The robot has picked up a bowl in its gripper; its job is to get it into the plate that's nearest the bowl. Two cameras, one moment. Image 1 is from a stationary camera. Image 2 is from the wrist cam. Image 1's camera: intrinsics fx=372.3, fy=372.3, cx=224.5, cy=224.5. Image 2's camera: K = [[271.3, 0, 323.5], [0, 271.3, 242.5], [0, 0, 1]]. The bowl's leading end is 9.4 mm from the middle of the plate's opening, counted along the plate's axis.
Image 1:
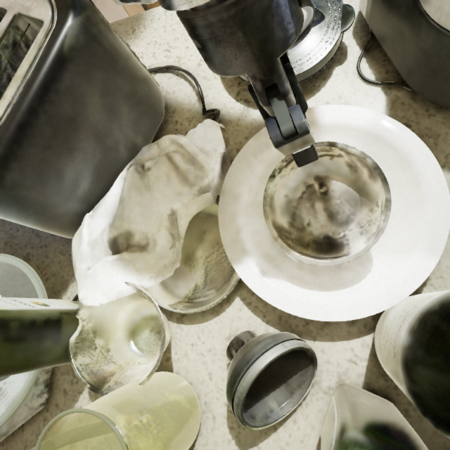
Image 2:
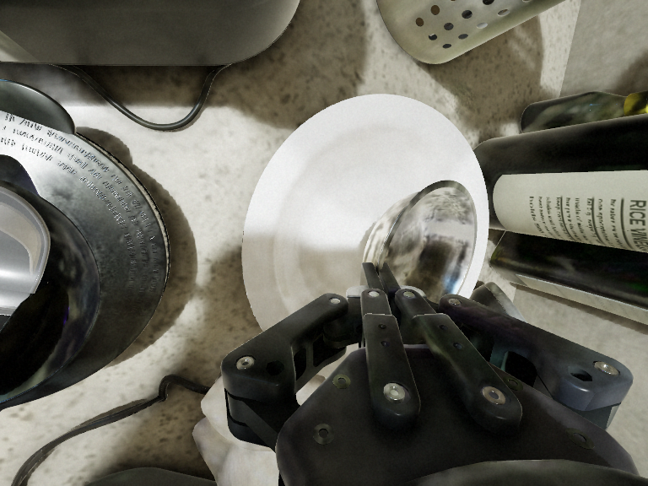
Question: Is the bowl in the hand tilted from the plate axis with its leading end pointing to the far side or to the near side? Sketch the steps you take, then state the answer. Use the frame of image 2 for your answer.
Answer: Leading end at [397, 252]
30 mm back along its center line: [431, 264]
If it were straight, that would be at [425, 261]
The difference has a component of 7.9 px to the far side
At about 1.07 px/mm, that's 7.9 / 1.07 = 7.4 mm
Its rear end leans asin(7.4 / 30) = 14° that way, so its leading end points to the near side
So: Near side
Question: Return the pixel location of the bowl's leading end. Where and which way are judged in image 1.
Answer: [325, 204]
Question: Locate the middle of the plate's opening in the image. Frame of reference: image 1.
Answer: [325, 206]
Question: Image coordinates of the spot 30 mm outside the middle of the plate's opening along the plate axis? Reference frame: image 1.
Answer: [324, 198]
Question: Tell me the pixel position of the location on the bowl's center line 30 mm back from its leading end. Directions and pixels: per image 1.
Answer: [323, 203]
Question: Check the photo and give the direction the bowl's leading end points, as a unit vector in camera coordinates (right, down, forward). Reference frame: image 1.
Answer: [0.30, -0.03, 0.95]
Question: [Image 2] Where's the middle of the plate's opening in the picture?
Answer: [389, 249]
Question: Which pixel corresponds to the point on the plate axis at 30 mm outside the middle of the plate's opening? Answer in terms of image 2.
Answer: [414, 258]
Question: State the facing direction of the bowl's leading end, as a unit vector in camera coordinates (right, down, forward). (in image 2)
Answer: [-0.58, -0.26, 0.77]
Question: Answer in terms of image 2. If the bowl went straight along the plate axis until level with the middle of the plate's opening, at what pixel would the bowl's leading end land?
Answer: [390, 249]
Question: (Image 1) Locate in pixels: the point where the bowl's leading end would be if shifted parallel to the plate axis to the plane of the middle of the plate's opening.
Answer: [325, 207]
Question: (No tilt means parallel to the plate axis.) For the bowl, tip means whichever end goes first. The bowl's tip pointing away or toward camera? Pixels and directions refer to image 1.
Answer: away
